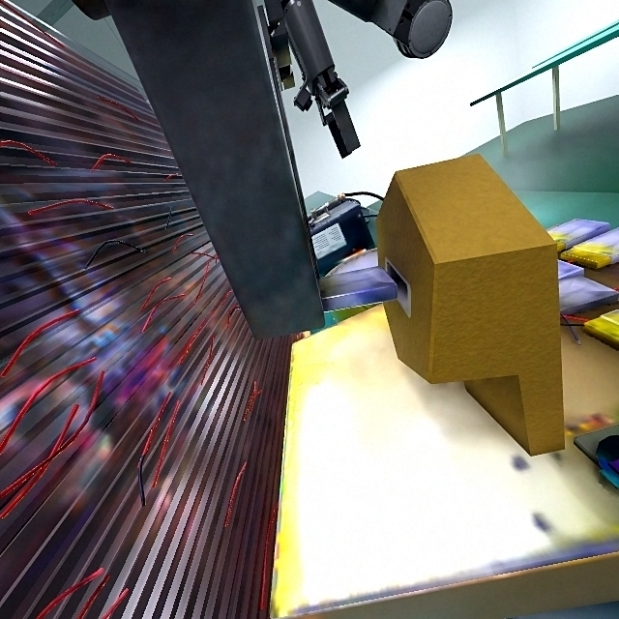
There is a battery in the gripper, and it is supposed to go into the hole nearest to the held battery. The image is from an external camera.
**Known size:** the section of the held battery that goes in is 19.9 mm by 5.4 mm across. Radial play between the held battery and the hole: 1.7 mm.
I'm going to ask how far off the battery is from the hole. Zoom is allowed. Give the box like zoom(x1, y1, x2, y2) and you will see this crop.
zoom(170, 140, 440, 410)
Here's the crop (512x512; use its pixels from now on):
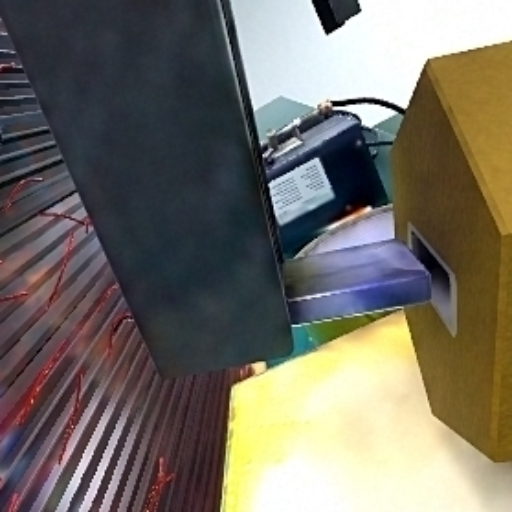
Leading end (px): [416, 266]
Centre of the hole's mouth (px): [428, 272]
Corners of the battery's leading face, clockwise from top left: [401, 235], [432, 271], [434, 304], [404, 262]
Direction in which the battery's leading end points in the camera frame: [0.98, -0.18, -0.13]
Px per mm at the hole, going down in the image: 5.8
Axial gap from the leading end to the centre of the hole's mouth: 2.0 mm
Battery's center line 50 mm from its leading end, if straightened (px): [142, 310]
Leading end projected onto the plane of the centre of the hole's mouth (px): [428, 264]
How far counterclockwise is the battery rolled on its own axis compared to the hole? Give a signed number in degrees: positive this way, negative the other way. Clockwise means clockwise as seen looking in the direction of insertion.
2
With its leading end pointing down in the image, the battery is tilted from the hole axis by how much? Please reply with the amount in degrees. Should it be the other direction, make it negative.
-1
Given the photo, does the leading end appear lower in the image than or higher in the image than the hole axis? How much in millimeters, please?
Higher, 1.4 mm
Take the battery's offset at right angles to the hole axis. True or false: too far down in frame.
False
